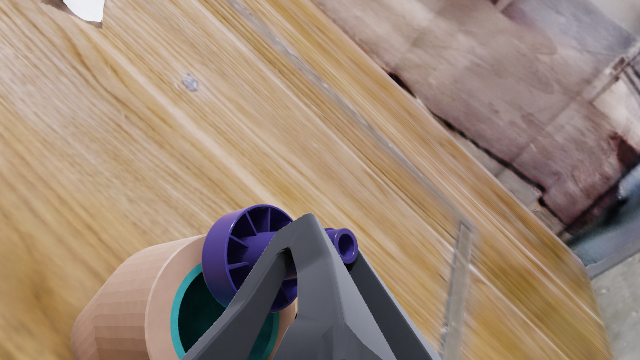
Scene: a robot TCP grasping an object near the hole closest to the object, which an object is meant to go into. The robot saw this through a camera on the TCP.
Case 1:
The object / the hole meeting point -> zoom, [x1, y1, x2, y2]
[80, 30, 400, 350]
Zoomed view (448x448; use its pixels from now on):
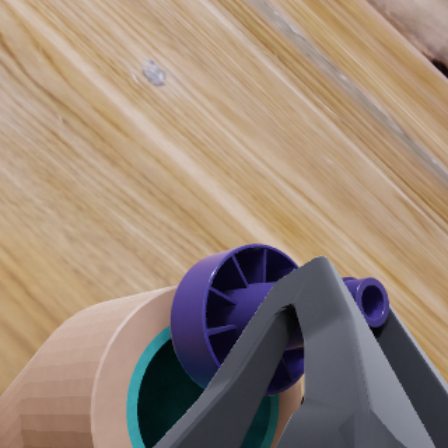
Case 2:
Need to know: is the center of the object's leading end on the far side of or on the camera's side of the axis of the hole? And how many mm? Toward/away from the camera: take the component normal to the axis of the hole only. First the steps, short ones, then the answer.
Leading end at (224, 324), hole at (208, 404)
Gap along the axis ≈ 4.1 mm
Pushed straight in, it lands at (215, 325)
Its miss has a component of 11.1 px away from the camera
Scale that way ≈ 3.39 px/mm
Offset = 11.1 / 3.39 = 3.3 mm
=> 3.3 mm to the far side
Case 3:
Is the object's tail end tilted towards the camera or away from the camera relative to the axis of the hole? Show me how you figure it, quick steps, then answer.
Leading end at (224, 324)
30 mm back along its center line: (307, 312)
If it were straight, that would be at (299, 313)
The difference has a component of 7.7 px away from the camera
At about 3.44 px/mm, that's 7.7 / 3.44 = 2.2 mm
Its tail end leans asin(2.2 / 30) = 4° that way, so its leading end points towards the camera
=> away
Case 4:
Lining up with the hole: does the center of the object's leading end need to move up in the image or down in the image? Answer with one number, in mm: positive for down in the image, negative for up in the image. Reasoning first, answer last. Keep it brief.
Leading end at (224, 324), hole at (208, 404)
Gap along the axis ≈ 4.1 mm
Pushed straight in, it lands at (215, 325)
Its miss has a component of 77.9 px up in the image
Scale that way ≈ 4.05 px/mm
Offset = 77.9 / 4.05 = 19.2 mm
=> 19.2
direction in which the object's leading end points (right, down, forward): [-0.72, 0.19, 0.67]
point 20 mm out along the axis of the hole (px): (256, 403)
